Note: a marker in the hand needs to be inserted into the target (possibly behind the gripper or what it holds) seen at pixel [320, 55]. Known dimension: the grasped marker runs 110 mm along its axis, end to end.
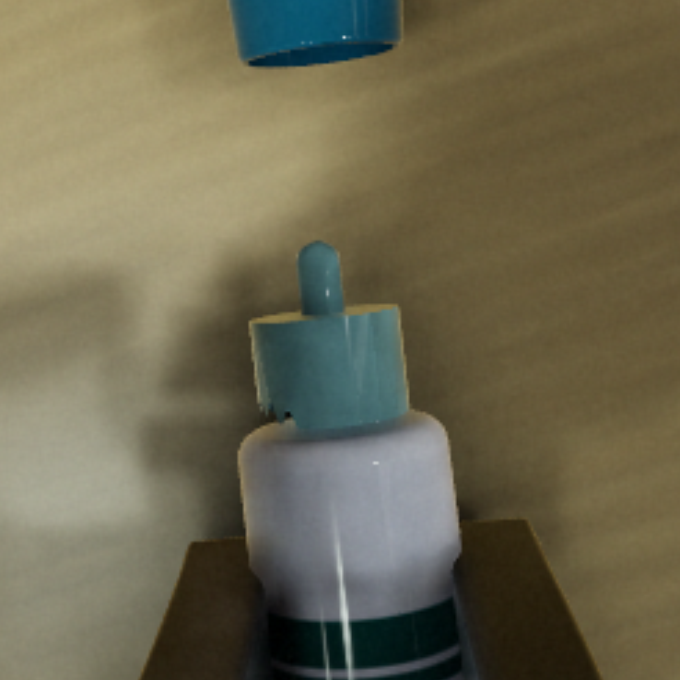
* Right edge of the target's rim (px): [395, 46]
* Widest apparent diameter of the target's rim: 148 px
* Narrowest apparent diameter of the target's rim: 18 px
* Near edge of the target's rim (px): [320, 45]
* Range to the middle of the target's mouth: 9.9 cm
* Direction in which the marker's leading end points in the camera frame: [-0.12, -0.99, 0.00]
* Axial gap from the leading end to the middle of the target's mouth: 14.5 mm
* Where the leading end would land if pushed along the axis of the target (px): [295, 55]
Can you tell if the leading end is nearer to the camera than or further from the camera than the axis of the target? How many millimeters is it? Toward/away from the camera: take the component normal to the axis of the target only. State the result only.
Nearer, 2.1 mm
